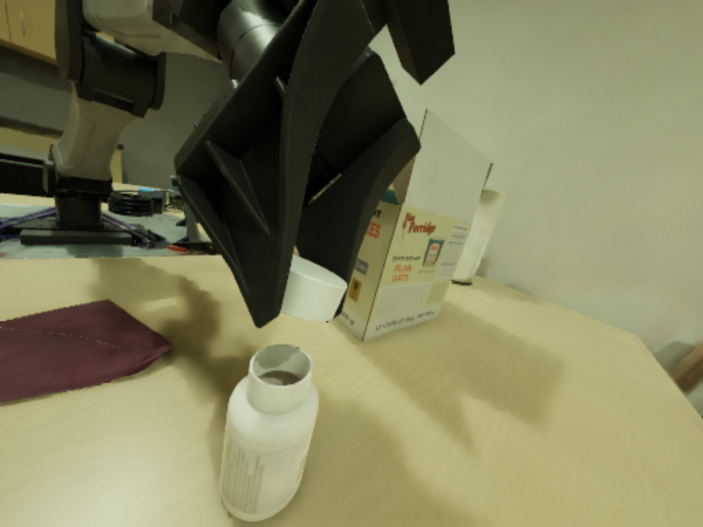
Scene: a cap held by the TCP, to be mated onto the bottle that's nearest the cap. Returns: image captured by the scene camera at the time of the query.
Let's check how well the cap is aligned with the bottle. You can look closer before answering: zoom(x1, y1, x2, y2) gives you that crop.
zoom(160, 240, 360, 440)
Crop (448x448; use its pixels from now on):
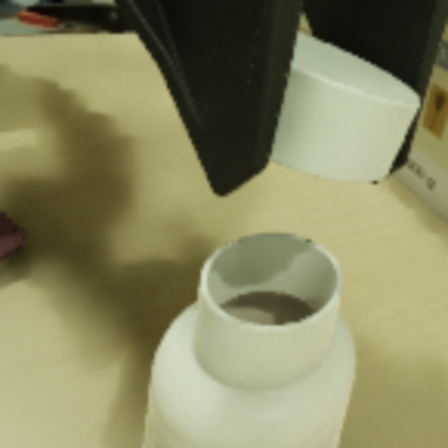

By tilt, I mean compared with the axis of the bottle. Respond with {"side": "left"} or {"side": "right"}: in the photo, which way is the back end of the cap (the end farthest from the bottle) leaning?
{"side": "right"}

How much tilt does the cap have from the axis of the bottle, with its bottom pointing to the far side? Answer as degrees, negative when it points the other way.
-8.7
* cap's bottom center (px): (298, 132)
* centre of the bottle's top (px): (274, 275)
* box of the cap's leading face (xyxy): [199, 89, 388, 183]
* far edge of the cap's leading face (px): (300, 105)
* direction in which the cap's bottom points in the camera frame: [-0.42, 0.90, 0.07]
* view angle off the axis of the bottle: 49.2°
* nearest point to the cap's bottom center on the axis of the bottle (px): (300, 132)
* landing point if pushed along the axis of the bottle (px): (273, 275)
